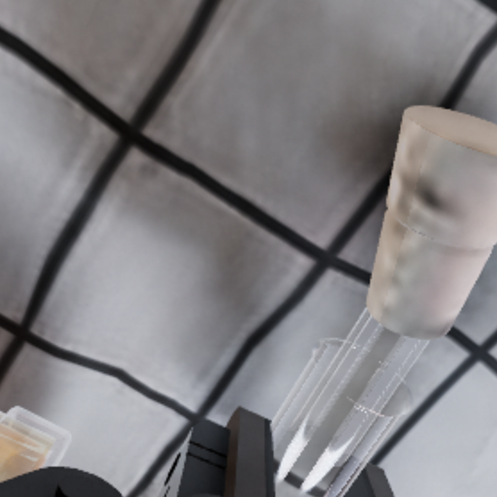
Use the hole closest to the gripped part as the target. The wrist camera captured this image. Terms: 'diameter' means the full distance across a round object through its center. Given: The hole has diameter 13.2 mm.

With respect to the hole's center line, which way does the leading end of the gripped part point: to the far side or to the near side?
far side
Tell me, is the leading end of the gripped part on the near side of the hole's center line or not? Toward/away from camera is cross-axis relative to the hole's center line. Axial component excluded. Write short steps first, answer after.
Leading end at (400, 320), hole at (407, 315)
Gap along the axis ≈ 2.3 mm
Pushed straight in, it lands at (404, 309)
Its miss has a component of 4.5 px to the far side
Scale that way ≈ 2.77 px/mm
Offset = 4.5 / 2.77 = 1.6 mm
So: no
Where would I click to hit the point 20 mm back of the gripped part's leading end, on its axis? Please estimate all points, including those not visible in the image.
(343, 405)
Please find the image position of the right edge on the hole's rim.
(445, 328)
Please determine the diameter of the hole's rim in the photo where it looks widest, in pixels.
79 px
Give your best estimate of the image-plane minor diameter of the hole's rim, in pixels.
37 px
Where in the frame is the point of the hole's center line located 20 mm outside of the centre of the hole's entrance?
(374, 404)
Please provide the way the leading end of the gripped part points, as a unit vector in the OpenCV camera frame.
[0.50, -0.79, -0.36]
